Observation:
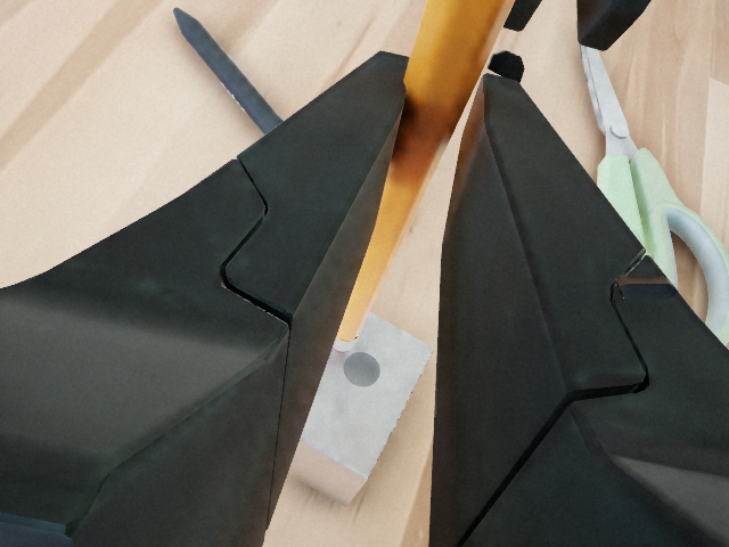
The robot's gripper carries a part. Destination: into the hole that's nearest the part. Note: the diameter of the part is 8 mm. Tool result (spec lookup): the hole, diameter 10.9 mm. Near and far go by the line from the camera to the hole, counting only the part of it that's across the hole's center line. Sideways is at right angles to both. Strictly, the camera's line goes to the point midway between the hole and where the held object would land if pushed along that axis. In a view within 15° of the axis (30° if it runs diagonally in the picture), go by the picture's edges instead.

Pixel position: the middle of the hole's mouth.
[361, 369]
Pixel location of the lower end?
[341, 342]
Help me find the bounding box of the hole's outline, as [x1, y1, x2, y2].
[343, 352, 380, 386]
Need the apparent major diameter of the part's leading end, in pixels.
23 px
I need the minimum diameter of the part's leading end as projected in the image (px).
22 px
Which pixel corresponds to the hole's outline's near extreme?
[354, 385]
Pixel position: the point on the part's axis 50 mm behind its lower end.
[359, 293]
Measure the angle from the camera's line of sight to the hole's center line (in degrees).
27 degrees
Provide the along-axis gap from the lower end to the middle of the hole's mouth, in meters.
0.0033 m
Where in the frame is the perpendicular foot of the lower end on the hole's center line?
[364, 364]
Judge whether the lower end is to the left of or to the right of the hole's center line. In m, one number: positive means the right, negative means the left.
-0.0087
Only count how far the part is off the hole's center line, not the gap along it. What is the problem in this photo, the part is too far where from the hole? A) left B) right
A
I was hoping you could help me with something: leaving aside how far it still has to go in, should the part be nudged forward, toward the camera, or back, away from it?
forward
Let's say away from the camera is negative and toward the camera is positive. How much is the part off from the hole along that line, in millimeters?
-3.4 mm
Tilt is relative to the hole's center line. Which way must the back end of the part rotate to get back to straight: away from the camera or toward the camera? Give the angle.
Away from the camera, 15°
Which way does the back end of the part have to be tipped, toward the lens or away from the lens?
Away from the lens
